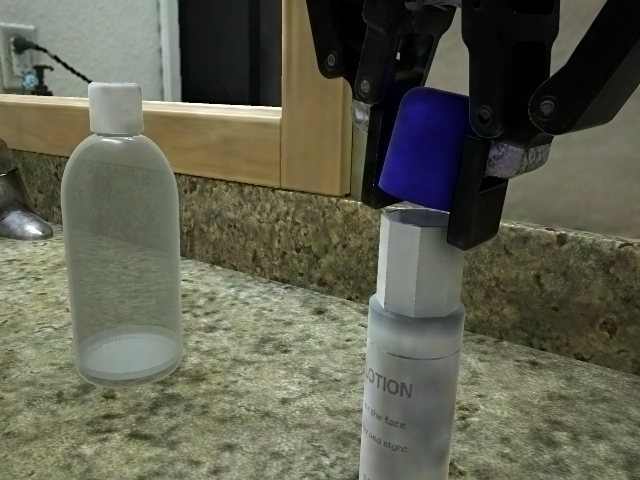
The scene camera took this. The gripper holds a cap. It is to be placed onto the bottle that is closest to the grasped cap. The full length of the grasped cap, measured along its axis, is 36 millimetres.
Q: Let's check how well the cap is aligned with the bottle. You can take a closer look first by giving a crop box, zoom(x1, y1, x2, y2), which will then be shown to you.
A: zoom(350, 30, 560, 240)
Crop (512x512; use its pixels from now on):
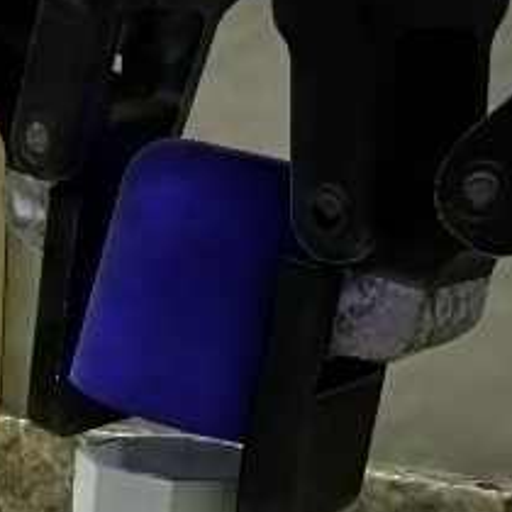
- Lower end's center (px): [190, 405]
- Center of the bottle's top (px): [180, 456]
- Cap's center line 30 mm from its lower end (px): [248, 200]
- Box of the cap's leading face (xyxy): [69, 368, 312, 447]
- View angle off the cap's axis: 78.7°
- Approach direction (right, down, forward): [-0.02, 0.97, 0.26]
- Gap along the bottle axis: 7 mm
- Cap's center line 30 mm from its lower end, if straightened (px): [205, 194]
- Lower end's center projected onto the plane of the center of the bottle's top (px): [186, 454]
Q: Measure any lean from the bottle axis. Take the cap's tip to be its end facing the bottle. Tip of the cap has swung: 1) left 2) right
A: 1
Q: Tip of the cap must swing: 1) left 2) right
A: 2
